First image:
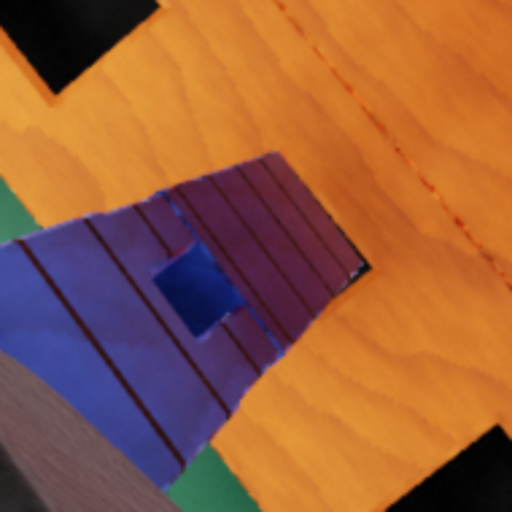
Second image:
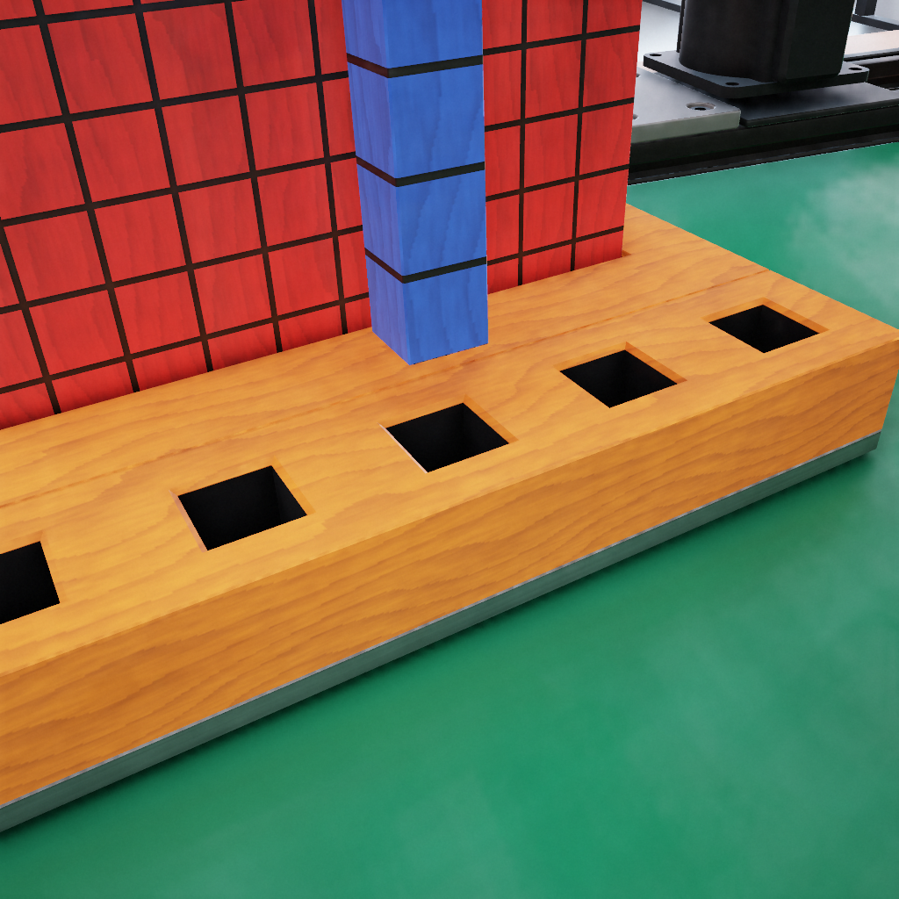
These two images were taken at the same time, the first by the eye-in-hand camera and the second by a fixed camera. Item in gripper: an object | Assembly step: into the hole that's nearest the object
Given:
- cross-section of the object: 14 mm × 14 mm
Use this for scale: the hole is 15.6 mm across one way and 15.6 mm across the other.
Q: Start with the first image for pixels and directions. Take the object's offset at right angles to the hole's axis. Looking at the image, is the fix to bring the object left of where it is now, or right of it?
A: The fix is to bring it left.
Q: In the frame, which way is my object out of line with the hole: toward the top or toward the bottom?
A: top
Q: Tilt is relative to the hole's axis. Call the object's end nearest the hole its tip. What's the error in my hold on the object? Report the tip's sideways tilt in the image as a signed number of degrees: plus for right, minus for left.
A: -2°
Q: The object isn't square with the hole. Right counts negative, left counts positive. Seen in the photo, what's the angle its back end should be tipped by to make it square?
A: 2°
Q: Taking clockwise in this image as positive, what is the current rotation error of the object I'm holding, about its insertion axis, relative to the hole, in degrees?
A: +2°
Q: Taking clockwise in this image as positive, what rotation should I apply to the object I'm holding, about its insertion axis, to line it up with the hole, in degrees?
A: -2°
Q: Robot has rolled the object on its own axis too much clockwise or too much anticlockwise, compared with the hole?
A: clockwise
